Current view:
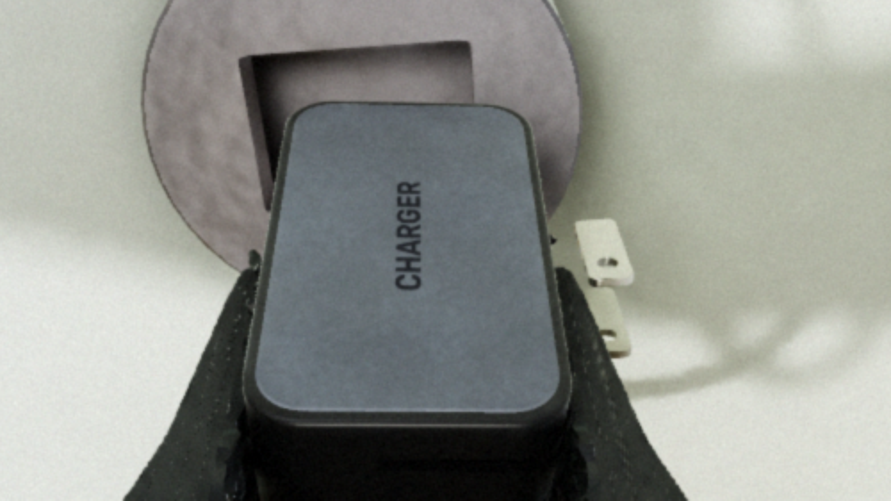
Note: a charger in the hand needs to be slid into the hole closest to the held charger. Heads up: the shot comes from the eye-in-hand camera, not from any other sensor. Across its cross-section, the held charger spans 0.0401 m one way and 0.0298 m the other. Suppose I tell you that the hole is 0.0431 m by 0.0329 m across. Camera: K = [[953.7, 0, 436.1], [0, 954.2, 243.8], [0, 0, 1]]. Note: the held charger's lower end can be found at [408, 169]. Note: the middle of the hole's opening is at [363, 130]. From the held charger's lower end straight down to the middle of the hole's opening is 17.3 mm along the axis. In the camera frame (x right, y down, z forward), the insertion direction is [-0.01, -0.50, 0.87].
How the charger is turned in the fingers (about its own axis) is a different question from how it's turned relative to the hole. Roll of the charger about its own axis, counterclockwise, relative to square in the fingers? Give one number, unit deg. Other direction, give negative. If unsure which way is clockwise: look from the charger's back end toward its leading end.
-1.1
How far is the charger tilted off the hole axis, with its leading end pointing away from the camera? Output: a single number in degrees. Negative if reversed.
-12.3
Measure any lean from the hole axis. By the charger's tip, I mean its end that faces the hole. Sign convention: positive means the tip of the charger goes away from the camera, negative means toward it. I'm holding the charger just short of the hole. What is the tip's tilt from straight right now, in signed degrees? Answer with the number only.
-12.3
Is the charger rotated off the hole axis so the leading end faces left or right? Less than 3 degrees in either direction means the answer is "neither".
neither
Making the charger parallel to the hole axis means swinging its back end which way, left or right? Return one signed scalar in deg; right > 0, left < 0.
-1.8
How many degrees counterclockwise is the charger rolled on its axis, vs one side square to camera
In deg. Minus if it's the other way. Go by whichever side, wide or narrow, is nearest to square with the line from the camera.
-0.6
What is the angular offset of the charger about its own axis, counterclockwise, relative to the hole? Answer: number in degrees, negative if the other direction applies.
-5.9
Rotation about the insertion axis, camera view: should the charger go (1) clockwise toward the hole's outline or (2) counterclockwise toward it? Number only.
2
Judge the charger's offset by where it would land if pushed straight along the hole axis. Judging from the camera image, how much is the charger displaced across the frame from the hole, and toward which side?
8.8 mm toward the right
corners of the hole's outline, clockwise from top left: [237, 56], [470, 39], [479, 198], [265, 213]
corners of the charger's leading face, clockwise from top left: [307, 97], [510, 101], [496, 233], [316, 230]
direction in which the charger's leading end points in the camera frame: [-0.02, -0.67, 0.74]
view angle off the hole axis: 23.5 degrees
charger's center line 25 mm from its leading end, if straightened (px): [405, 239]
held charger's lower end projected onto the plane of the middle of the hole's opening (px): [409, 130]
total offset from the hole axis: 8.9 mm
